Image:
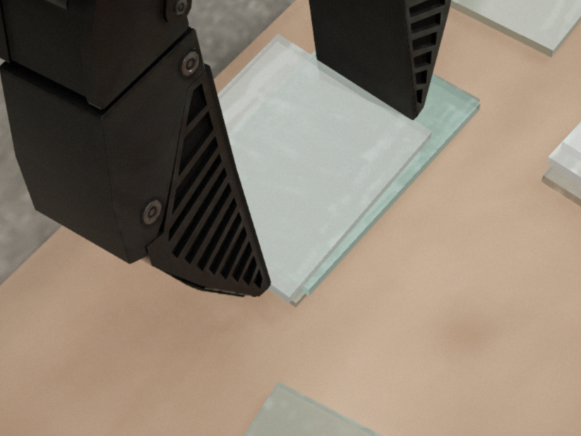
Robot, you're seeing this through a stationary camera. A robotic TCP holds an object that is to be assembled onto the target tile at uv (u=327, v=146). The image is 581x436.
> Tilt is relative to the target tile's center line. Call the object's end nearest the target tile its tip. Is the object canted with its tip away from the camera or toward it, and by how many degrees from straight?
Tip away from the camera, 2.4°
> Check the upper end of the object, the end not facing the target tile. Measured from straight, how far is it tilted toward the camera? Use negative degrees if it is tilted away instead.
2.4°
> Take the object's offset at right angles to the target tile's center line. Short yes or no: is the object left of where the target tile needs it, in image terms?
Yes
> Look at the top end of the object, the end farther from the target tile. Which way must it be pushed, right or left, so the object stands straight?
Left
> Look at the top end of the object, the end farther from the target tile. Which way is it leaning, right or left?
Right
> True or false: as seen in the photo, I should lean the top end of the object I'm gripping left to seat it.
True
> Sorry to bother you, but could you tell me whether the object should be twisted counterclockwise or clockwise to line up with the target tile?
Clockwise
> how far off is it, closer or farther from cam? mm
closer, 23.6 mm
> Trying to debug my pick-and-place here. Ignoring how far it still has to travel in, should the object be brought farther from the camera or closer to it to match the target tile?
Farther
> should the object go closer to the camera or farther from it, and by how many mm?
farther from the camera, 23.6 mm
